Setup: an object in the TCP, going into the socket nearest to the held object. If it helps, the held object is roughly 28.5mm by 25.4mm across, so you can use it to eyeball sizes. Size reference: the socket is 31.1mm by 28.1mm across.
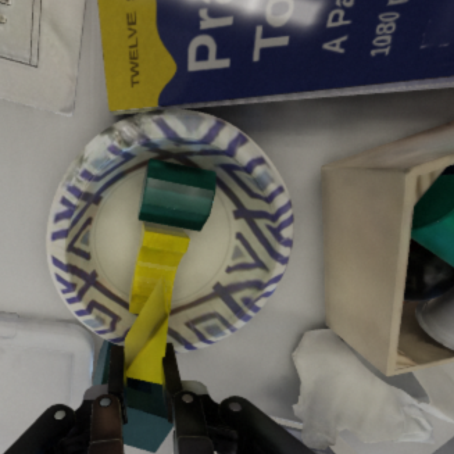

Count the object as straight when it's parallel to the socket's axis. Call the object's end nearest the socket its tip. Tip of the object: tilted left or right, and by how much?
Left by 5°

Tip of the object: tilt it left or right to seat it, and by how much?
Right by 5°

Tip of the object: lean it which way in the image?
Right

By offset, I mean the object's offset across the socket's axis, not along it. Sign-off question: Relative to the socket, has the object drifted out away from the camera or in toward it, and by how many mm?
In toward the camera, 8 mm

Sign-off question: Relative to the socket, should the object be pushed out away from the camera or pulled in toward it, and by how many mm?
Out away from the camera, 8 mm

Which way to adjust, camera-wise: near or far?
Far.

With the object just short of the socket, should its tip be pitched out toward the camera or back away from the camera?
Out toward the camera

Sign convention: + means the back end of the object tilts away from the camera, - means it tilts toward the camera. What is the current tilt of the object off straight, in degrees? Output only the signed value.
-15

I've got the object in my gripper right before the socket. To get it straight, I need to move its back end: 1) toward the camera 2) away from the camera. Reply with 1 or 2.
2

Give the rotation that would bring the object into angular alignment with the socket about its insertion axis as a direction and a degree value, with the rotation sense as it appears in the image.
clockwise 7 deg

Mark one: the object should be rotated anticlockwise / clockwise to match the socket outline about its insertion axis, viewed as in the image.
clockwise
